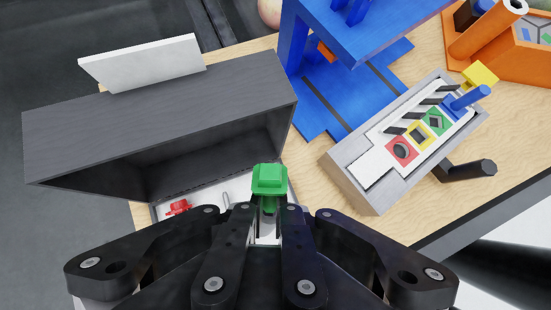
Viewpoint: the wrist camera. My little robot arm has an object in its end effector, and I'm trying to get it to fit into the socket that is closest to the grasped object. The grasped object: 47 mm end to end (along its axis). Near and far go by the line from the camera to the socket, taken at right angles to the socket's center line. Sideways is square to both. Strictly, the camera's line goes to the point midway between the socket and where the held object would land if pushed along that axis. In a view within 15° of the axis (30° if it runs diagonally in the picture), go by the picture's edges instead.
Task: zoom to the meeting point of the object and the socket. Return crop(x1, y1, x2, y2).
crop(220, 140, 320, 240)
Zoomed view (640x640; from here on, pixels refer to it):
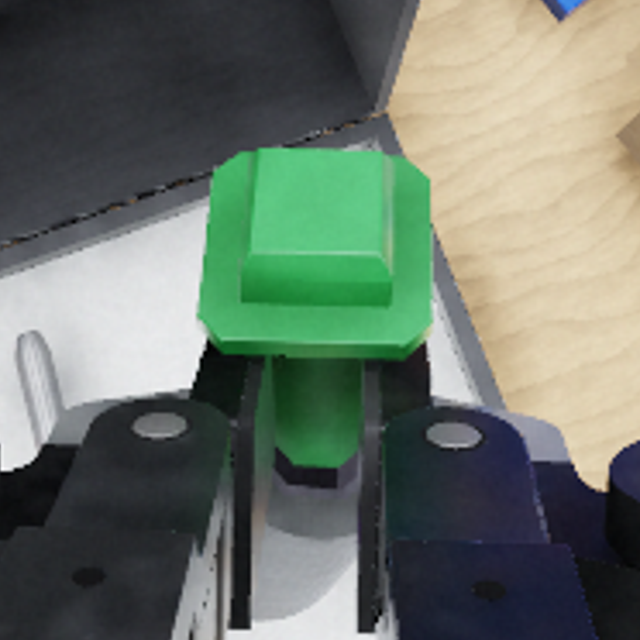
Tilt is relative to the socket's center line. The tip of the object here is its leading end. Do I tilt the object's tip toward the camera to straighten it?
No.
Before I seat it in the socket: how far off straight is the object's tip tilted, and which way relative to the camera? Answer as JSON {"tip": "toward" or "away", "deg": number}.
{"tip": "toward", "deg": 2}
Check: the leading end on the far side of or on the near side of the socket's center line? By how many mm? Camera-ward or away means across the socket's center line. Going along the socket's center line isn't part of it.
0.3 mm to the near side
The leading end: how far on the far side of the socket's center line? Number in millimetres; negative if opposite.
-0.3
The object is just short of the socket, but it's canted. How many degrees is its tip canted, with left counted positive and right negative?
-13°
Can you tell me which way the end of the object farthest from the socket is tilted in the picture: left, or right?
Left
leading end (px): (319, 418)
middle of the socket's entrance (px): (317, 423)
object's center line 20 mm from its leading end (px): (319, 336)
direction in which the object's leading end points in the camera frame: [-0.02, 0.65, 0.76]
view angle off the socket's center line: 21 deg
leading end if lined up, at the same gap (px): (321, 417)
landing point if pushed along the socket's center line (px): (315, 424)
